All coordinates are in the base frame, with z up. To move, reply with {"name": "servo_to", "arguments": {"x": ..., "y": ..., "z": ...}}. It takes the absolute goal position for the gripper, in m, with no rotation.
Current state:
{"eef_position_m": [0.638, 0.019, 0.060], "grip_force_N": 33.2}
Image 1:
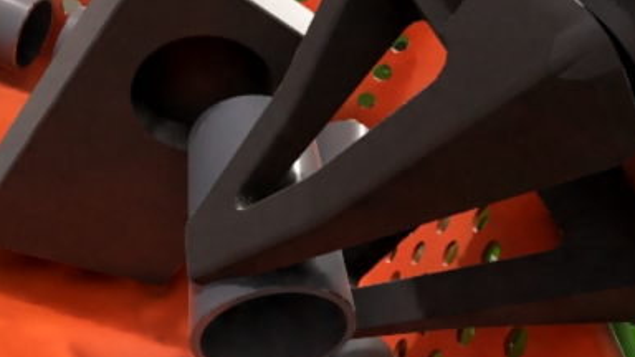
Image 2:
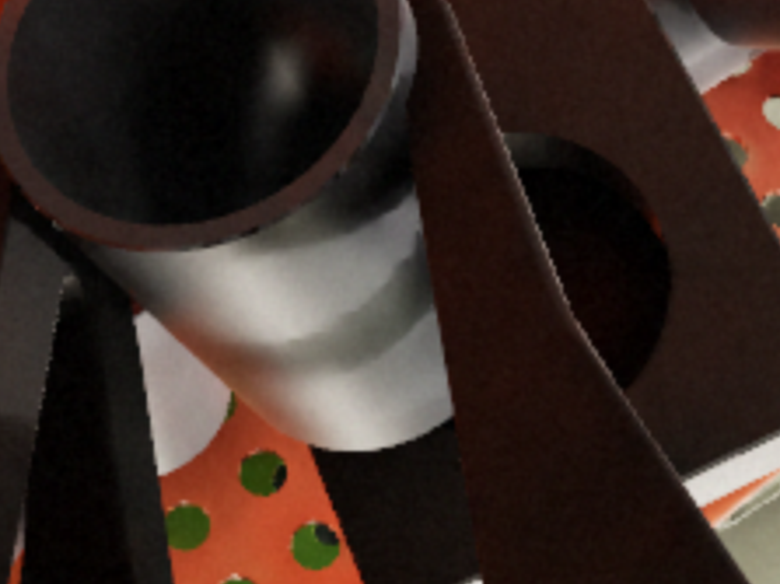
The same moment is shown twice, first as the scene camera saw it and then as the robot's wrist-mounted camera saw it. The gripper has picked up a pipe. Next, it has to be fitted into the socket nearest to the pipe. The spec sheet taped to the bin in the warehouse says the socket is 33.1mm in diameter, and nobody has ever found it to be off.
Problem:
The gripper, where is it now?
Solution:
[0.638, 0.019, 0.060]
